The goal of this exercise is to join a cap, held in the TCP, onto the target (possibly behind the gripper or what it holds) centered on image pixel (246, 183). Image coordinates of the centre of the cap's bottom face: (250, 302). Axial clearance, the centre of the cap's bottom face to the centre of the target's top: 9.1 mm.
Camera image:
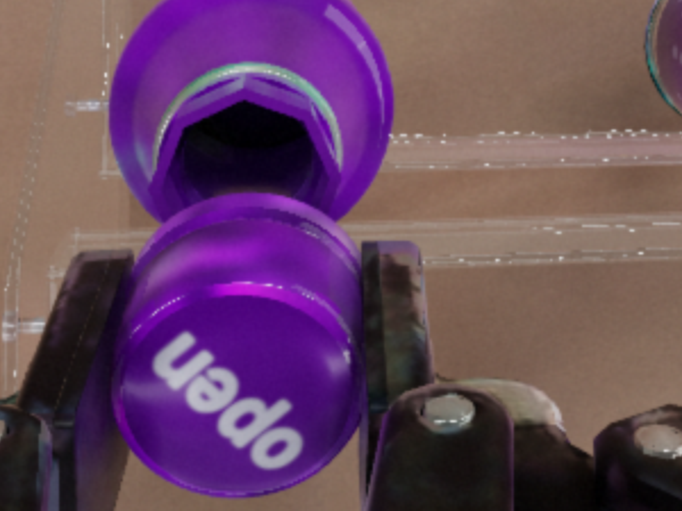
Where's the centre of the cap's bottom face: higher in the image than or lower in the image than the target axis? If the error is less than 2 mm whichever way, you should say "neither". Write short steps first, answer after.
Leading end at (250, 302), target at (246, 183)
Gap along the axis ≈ 9.1 mm
Pushed straight on, it lands at (251, 281)
Its miss has a component of 97.5 px down in the image
Scale that way ≈ 7.97 px/mm
Offset = 97.5 / 7.97 = 12.2 mm
So: Lower

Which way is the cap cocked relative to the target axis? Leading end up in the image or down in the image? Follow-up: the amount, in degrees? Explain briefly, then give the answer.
Leading end at (250, 302)
10 mm back along its center line: (243, 353)
If it were straight, that would be at (248, 329)
The difference has a component of 25.7 px down in the image
At about 9.0 px/mm, that's 25.7 / 9.0 = 2.9 mm
Its tail end leans asin(2.9 / 10) = 17° that way, so its leading end points up in the image
So: Up, 17°

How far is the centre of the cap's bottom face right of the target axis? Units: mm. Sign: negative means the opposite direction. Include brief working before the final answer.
Leading end at (250, 302), target at (246, 183)
Gap along the axis ≈ 9.1 mm
Pushed straight on, it lands at (251, 281)
Its miss has a component of 5.4 px right
Scale that way ≈ 8.01 px/mm
Offset = 5.4 / 8.01 = 0.7 mm
So: 0.7

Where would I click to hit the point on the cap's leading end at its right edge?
(372, 301)

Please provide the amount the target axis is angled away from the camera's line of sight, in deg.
12°

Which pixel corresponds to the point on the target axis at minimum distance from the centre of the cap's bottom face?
(245, 199)
